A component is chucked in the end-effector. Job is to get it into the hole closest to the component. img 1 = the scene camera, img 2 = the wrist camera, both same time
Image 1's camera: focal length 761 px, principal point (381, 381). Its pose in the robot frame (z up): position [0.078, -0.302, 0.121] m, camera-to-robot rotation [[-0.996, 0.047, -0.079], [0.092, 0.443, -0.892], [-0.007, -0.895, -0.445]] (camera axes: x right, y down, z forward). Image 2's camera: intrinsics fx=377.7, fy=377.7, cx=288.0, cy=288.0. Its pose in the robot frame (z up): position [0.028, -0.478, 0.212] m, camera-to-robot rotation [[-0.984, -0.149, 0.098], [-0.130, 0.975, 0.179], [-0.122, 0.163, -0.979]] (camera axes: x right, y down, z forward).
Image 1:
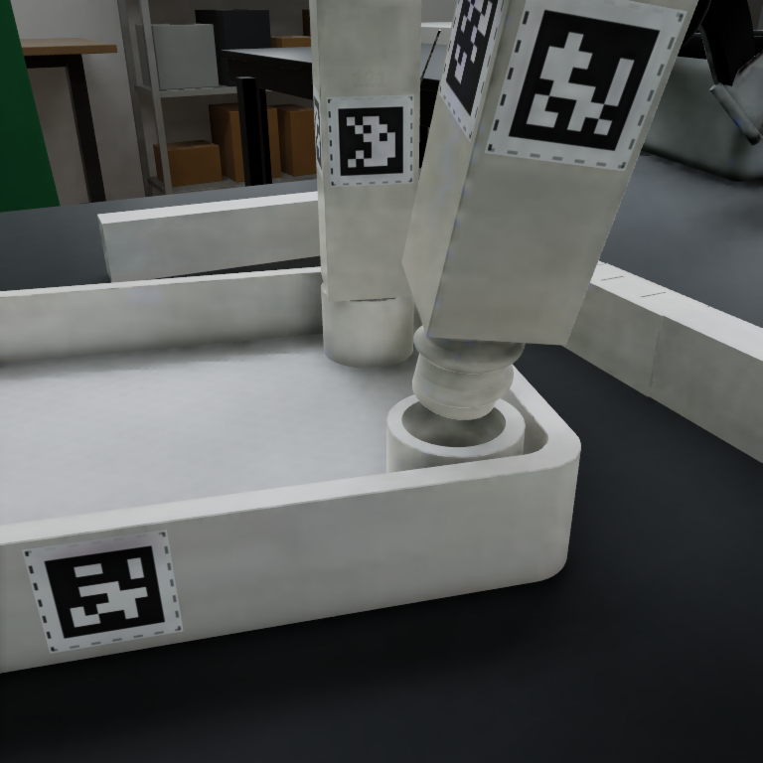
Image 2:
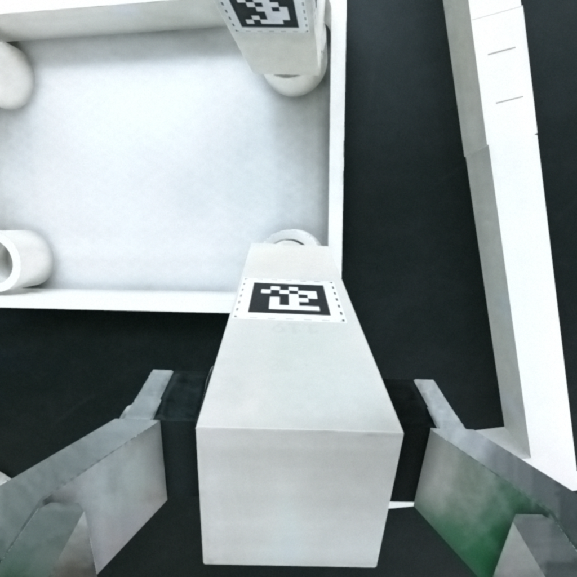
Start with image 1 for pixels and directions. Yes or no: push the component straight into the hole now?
No. Tilt the component's tail end 11 degrees left and 10 degrees farther from the camera, pivoting on its leading end. Shift the component 2.0 mm closer to the camera. Then push it straight in.
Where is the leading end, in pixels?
(452, 394)
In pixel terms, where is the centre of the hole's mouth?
(453, 419)
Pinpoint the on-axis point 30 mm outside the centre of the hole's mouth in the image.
(458, 300)
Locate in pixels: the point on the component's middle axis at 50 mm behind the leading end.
(509, 198)
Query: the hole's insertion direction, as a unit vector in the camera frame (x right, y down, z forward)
[0.01, 0.90, 0.45]
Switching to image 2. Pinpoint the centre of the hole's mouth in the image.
(288, 264)
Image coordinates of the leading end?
(287, 260)
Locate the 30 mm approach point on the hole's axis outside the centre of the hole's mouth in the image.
(279, 271)
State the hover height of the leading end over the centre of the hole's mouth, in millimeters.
5.7 mm
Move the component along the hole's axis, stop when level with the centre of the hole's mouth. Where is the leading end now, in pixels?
(289, 259)
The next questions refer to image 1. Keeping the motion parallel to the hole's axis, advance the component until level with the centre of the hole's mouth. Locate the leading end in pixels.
(452, 415)
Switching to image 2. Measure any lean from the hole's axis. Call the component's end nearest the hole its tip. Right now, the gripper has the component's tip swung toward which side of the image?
Left
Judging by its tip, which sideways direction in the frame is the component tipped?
Left
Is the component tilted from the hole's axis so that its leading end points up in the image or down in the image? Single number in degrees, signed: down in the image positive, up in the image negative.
-13
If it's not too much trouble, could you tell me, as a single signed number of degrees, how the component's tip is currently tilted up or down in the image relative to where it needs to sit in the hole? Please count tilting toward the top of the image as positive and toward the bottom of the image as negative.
+13°
